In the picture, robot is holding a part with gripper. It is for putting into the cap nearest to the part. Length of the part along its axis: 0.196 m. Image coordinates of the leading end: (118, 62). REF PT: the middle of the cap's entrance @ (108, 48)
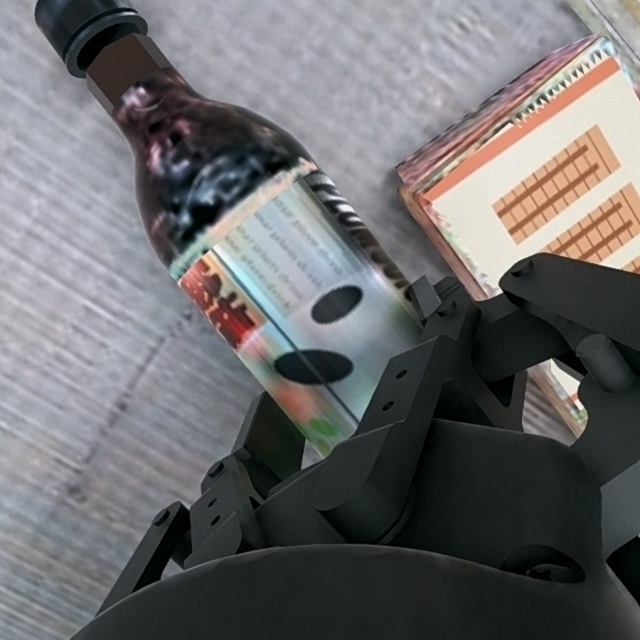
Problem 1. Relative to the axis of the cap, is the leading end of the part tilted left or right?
Left
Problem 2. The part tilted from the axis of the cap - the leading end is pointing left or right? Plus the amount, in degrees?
Left, 4°
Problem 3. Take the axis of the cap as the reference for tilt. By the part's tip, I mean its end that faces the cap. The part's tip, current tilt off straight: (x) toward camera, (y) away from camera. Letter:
y
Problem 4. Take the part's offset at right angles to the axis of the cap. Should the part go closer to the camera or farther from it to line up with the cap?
Farther
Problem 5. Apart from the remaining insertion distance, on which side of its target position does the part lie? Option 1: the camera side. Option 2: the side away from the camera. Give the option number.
1
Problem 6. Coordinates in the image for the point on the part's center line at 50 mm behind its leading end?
(222, 191)
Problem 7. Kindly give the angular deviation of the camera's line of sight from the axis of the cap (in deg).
66°
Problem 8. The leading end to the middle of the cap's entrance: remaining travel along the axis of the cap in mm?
11.4 mm
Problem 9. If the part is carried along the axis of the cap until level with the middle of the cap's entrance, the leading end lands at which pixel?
(95, 29)
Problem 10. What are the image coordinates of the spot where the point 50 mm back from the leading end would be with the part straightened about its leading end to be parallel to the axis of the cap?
(214, 198)
